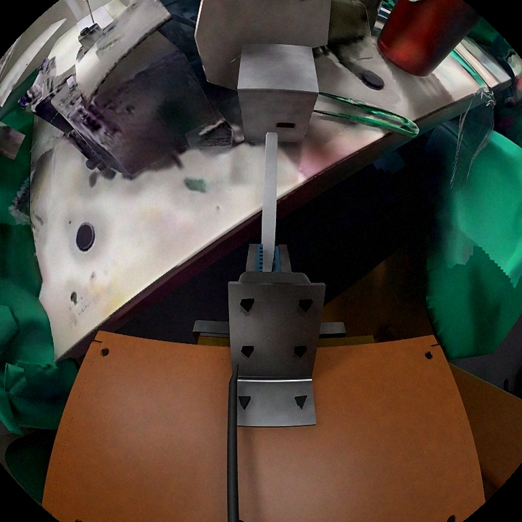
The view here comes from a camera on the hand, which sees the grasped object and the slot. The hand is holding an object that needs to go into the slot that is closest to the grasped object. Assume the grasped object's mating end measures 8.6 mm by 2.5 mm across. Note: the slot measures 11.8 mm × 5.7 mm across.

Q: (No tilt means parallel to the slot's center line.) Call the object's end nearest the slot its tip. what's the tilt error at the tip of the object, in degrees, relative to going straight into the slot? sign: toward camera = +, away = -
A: +16°

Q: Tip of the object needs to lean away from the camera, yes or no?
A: Yes

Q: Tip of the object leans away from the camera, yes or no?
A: No

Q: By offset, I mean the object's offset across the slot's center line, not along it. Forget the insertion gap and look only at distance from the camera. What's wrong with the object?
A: Too close to the camera.

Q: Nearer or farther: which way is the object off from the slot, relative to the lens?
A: Nearer

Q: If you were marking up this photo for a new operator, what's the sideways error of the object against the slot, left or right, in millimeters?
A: Left, 9.9 mm

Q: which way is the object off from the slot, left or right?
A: left
